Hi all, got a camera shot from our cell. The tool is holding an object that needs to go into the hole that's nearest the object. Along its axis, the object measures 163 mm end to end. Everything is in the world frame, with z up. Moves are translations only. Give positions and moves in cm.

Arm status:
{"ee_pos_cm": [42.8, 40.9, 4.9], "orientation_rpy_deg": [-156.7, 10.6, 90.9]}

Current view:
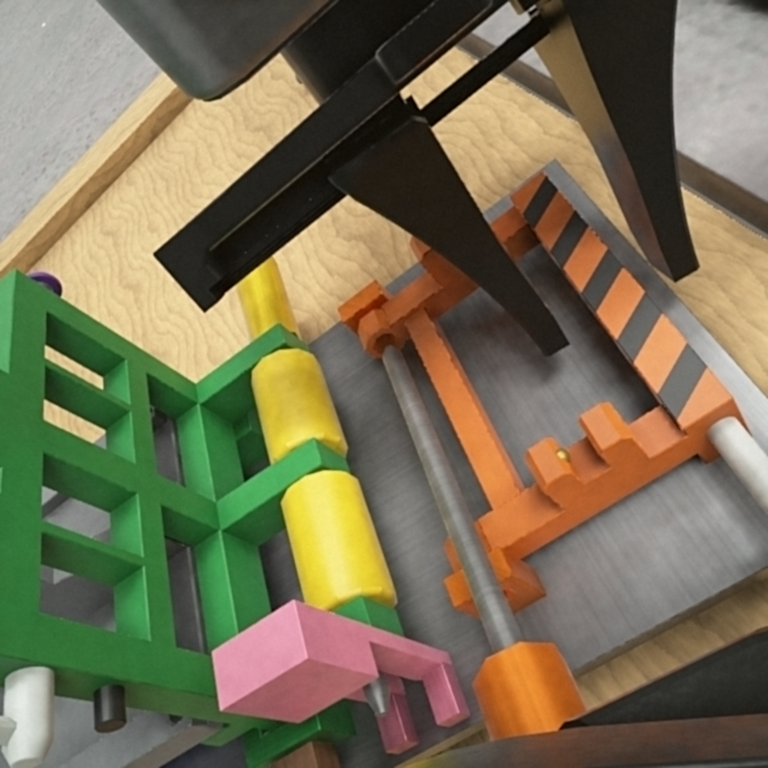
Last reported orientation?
[-156.7, 10.6, 90.9]
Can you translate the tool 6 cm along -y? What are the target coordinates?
[42.8, 34.9, 4.9]
